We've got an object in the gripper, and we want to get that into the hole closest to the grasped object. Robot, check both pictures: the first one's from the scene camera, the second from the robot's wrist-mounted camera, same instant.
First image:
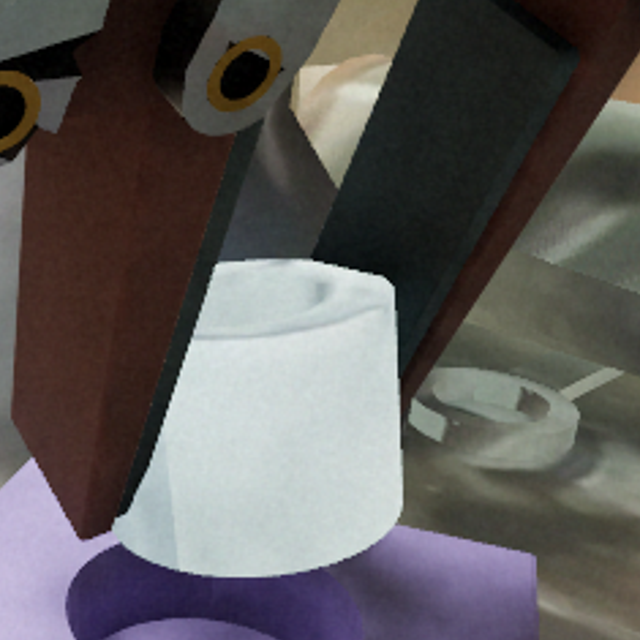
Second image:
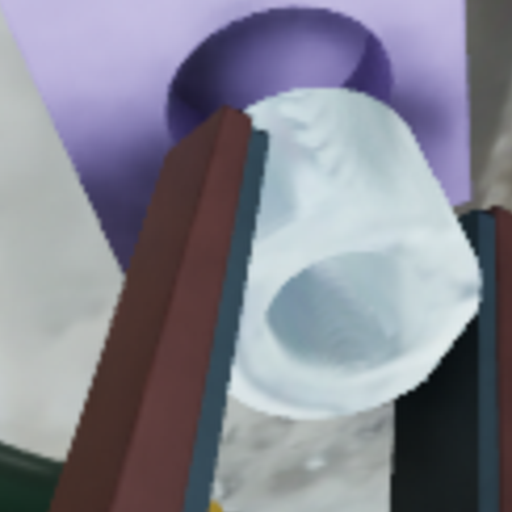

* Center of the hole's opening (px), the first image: (213, 608)
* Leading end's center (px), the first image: (252, 499)
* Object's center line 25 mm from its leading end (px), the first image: (237, 317)
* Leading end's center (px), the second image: (308, 188)
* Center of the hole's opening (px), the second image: (282, 100)
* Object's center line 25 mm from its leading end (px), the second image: (342, 303)
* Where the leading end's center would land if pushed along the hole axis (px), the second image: (287, 115)
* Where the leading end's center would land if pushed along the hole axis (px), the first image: (240, 613)
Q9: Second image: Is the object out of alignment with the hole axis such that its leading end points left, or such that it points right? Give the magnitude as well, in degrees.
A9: 0°
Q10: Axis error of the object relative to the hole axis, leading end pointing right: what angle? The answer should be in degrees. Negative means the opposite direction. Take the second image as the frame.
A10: 0
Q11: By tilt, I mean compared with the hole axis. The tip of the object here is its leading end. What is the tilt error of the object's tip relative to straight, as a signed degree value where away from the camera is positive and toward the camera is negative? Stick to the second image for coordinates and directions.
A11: +10°
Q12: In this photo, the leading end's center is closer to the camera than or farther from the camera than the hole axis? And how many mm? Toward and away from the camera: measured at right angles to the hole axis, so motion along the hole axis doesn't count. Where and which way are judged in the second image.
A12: Farther, 4 mm
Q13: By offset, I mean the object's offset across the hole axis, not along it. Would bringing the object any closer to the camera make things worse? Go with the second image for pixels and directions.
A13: No
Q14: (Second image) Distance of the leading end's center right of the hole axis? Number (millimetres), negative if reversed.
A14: 0
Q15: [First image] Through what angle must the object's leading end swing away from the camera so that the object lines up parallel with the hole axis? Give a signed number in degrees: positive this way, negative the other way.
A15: 1
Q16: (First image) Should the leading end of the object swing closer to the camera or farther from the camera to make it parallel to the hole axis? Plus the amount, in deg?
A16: Farther, 1°
